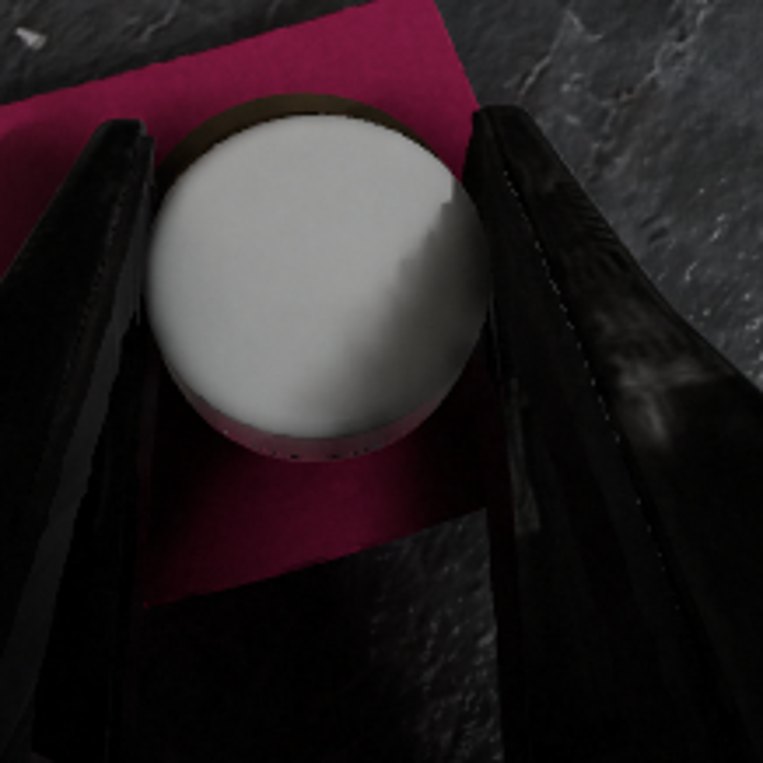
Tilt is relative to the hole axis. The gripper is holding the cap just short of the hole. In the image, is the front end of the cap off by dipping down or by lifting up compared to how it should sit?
down

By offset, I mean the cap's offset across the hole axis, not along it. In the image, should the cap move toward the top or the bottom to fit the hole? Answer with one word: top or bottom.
top

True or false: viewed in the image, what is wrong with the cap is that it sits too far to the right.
True

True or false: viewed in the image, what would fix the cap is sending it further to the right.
False
